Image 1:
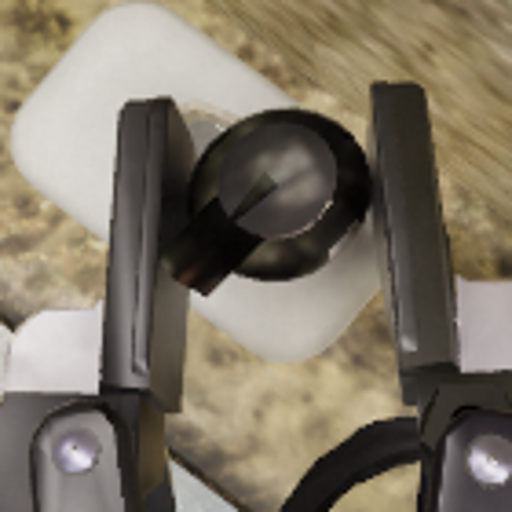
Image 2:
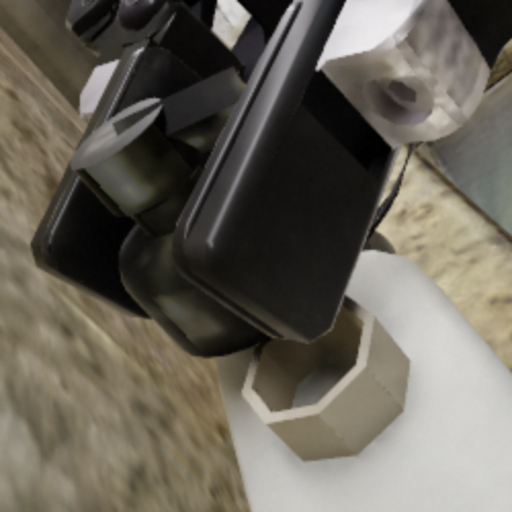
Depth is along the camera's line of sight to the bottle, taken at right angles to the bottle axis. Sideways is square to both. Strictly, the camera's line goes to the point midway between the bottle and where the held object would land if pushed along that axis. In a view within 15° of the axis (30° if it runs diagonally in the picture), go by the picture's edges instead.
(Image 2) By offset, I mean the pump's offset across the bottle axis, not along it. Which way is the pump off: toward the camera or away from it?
Away from the camera, 14.7 mm.
